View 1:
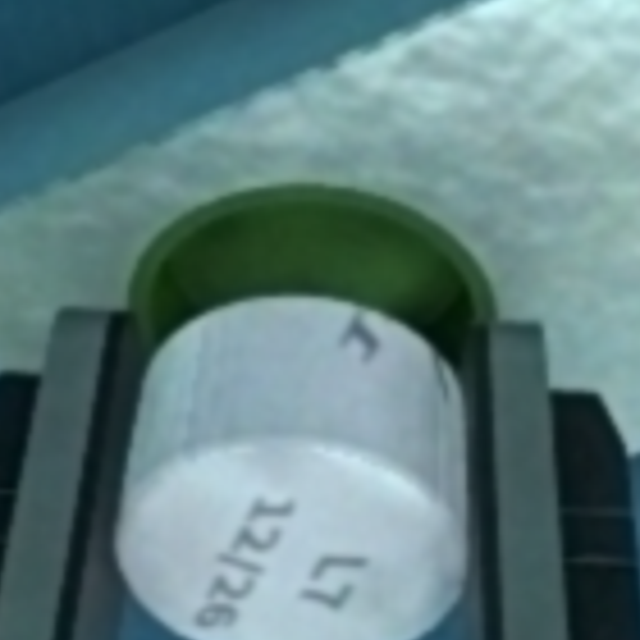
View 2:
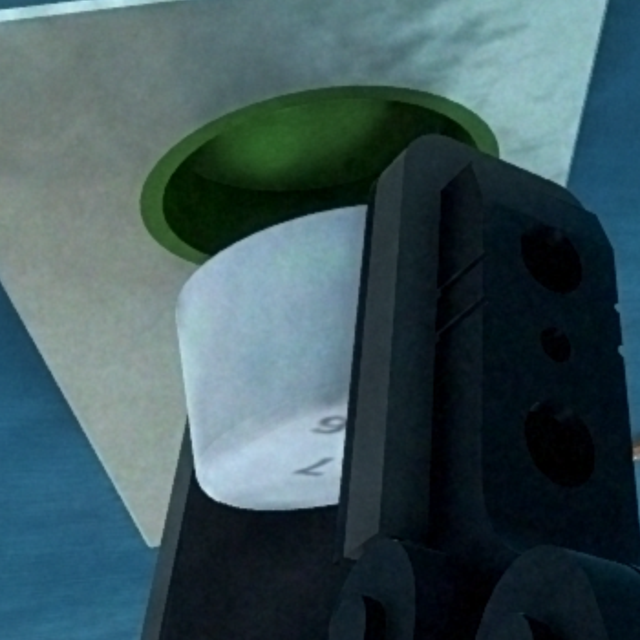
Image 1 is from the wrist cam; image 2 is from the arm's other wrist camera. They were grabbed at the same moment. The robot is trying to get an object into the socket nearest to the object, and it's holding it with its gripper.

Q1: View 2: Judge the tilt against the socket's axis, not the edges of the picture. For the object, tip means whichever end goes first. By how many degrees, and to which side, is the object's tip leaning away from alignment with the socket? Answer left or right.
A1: 2 degrees, left
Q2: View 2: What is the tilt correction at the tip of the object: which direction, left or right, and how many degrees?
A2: Right, 2°
